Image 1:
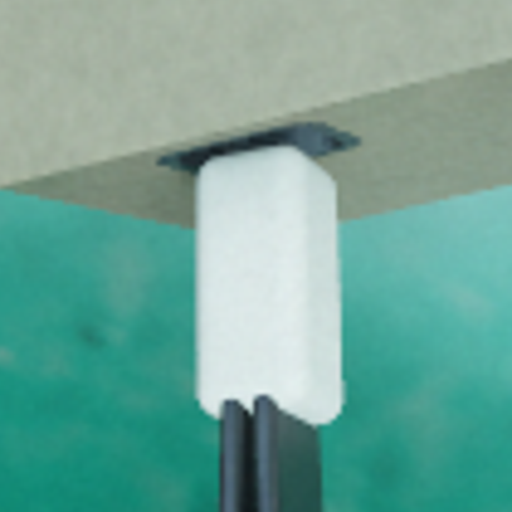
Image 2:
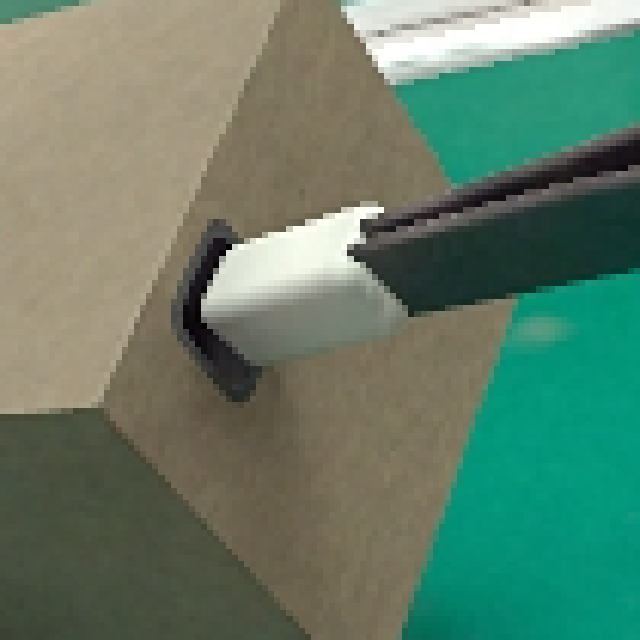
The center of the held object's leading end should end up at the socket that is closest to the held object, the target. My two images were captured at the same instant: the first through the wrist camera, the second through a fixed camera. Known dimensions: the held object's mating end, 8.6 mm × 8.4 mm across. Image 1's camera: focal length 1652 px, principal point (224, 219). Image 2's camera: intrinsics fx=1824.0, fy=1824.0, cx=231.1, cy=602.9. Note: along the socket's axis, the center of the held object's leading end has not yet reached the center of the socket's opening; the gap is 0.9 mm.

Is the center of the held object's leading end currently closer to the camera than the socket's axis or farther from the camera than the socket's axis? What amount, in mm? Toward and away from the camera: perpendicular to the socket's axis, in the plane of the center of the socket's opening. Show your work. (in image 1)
Image 1: leading end at (267, 163), socket at (261, 151)
Image 2: leading end at (238, 309), socket at (228, 312)
Let g be the gap along the axis, d the offset away from image 1's camera, and s the offset to the right in image 1
s ≈ 0.3 mm
In image 1 it looks 0.9 mm out along the axis: 0.98 g + 0.2 d = 0.9
In image 2 it looks -0.2 mm across the axis (down is positive): 0.91 d - 0.43 s = -0.2
Solving: g = 0.9 mm, d = -0.1 mm
=> Closer, 0.1 mm
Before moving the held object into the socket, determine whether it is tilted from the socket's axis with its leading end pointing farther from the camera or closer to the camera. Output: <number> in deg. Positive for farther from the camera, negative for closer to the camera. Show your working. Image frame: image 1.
If it were straight, the held object would be seen about 79° from end-on
It's seen about 69° from end-on
Its back end leans 79 - 69 = 10° closer to the camera, so its leading end points farther from the camera
=> 10
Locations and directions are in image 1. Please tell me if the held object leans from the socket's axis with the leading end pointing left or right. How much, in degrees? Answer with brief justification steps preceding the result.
Leading end at (267, 163)
20 mm back along its center line: (271, 435)
If it were straight, that would be at (311, 437)
The difference has a component of 38.9 px left
At about 14.37 px/mm, that's 38.9 / 14.37 = 2.7 mm
Its back end leans asin(2.7 / 20) = 8° that way, so its leading end points right
=> Right, 8°
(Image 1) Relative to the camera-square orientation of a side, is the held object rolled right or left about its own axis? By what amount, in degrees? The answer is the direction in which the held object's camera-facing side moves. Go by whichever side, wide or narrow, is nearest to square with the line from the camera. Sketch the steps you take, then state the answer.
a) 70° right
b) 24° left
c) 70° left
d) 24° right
Across its leading end, its midline runs from (215, 172) to (320, 153)
Square to the camera, that would run from (209, 164) to (324, 162)
So it's rolled about 24° left
=> b
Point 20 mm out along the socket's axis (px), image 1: (305, 425)
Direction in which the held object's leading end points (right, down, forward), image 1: [-0.01, -0.95, 0.33]
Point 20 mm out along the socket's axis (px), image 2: (425, 289)
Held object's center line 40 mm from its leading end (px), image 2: (606, 209)
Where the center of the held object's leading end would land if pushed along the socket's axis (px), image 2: (230, 310)
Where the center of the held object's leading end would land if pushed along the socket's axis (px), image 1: (265, 150)
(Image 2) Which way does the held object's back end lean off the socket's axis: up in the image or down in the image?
Up
